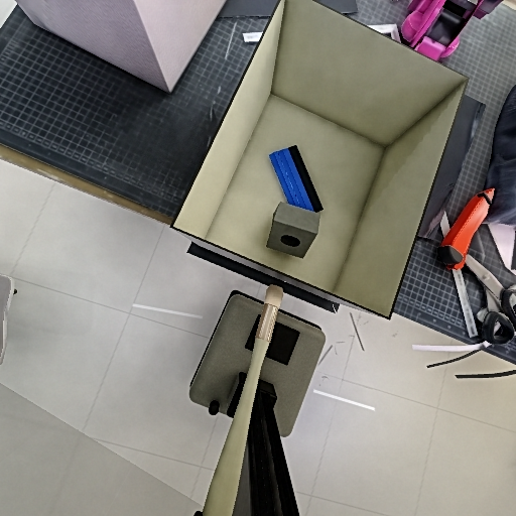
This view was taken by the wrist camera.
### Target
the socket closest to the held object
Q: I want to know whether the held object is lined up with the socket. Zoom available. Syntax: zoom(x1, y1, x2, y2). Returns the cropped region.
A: zoom(220, 190, 360, 330)
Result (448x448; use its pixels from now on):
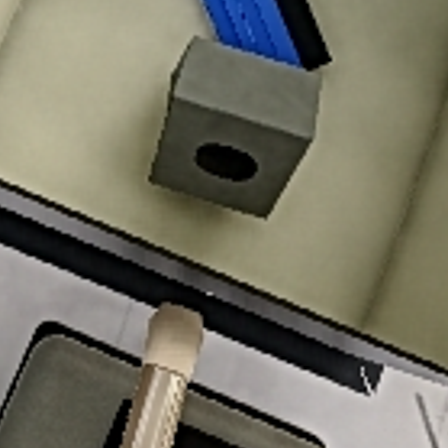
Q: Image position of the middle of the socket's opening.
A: [225, 162]
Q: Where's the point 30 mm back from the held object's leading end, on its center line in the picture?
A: [155, 409]
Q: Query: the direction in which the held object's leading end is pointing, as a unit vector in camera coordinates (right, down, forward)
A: [0.28, -0.74, 0.61]
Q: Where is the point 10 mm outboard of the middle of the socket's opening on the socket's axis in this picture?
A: [220, 183]
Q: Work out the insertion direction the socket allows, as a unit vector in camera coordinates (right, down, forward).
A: [0.28, -0.76, 0.59]
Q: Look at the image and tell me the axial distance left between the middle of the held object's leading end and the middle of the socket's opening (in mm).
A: 62.2 mm
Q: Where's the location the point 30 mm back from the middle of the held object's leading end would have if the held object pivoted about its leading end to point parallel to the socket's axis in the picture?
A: [155, 410]
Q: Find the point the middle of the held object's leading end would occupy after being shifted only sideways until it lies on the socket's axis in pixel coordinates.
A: [187, 316]
